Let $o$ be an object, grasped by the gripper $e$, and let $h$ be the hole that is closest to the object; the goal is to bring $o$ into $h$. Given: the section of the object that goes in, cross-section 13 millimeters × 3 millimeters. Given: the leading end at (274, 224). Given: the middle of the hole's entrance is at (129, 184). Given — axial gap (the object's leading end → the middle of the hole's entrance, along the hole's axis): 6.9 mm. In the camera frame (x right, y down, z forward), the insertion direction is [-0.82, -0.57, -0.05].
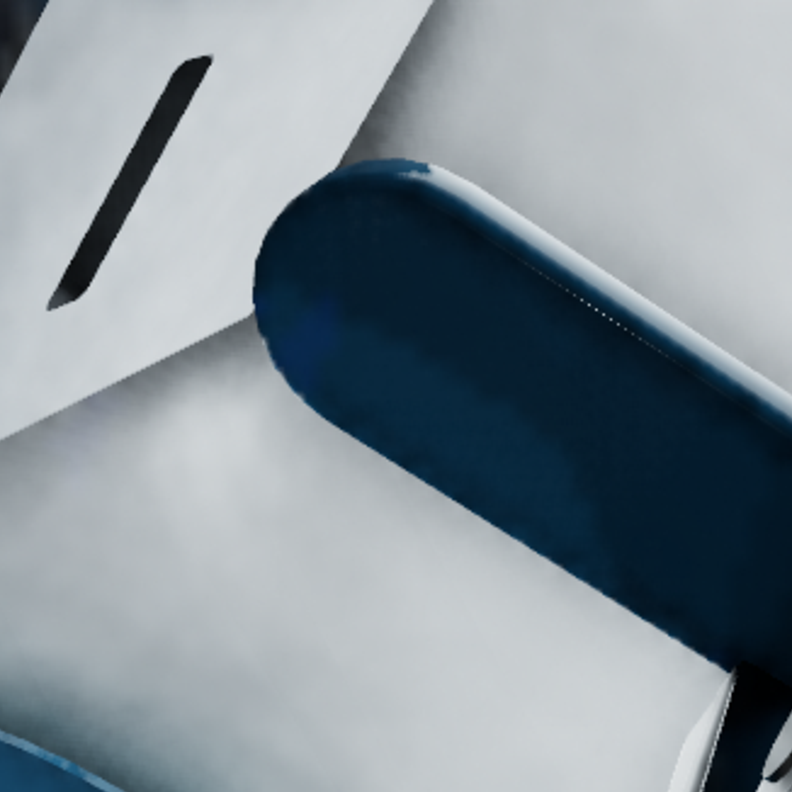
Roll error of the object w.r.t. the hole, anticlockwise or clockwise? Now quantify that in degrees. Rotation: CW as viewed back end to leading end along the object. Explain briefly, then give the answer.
Across its leading end, its midline runs from (235, 295) to (314, 151)
Matched to the hole, that would run from (232, 297) to (316, 149)
So it's rolled about 5° anticlockwise
Final answer: 5° anticlockwise
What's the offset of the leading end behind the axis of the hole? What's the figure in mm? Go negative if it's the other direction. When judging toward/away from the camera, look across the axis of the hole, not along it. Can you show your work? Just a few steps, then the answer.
Leading end at (274, 224), hole at (129, 184)
Gap along the axis ≈ 6.9 mm
Pushed straight in, it lands at (145, 135)
Its miss has a component of 15.5 px toward the viewer
Scale that way ≈ 7.0 px/mm
Offset = 15.5 / 7.0 = 2.2 mm
Final answer: -2.2
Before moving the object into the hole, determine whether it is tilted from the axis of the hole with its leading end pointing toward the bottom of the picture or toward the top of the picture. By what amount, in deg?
2° down
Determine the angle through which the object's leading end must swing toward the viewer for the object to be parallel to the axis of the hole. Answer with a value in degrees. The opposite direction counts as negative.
-5
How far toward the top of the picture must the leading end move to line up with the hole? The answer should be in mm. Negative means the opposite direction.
-2.2
